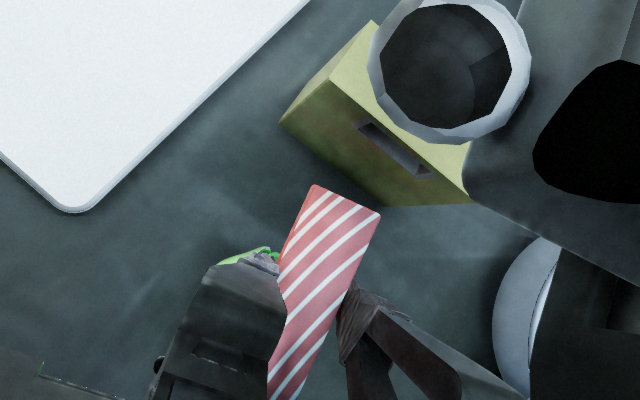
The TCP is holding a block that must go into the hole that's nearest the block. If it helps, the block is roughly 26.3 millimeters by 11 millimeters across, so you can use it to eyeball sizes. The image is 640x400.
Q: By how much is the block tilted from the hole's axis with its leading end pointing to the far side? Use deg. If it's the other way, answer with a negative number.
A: -13
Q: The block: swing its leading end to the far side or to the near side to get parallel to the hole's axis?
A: far side
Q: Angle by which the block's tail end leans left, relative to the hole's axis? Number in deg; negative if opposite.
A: -9
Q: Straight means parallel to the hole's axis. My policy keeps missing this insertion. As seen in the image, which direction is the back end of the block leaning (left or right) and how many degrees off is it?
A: Right, 9 degrees
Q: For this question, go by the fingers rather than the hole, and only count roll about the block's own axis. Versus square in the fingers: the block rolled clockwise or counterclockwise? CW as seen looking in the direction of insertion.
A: counterclockwise
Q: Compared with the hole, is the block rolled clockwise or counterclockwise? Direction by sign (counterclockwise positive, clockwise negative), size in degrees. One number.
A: 7
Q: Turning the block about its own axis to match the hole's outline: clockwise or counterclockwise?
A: clockwise
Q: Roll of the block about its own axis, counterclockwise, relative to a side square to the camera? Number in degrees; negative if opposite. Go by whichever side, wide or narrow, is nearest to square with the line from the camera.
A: -10
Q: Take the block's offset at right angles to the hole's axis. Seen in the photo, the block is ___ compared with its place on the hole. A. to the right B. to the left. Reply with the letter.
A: B
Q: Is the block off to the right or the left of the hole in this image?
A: The left
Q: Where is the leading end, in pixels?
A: [346, 198]
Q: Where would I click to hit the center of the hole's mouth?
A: [393, 150]
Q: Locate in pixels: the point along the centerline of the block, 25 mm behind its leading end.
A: [317, 261]
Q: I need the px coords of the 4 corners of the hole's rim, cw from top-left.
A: [357, 129], [371, 122], [431, 172], [413, 175]
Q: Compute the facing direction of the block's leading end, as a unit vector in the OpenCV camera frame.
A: [0.42, -0.91, -0.02]
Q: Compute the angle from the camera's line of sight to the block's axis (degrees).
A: 90
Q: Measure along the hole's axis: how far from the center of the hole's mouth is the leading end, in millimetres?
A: 25.2 mm
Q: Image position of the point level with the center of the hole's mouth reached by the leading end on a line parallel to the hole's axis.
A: [384, 144]
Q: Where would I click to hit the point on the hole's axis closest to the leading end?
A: [356, 205]
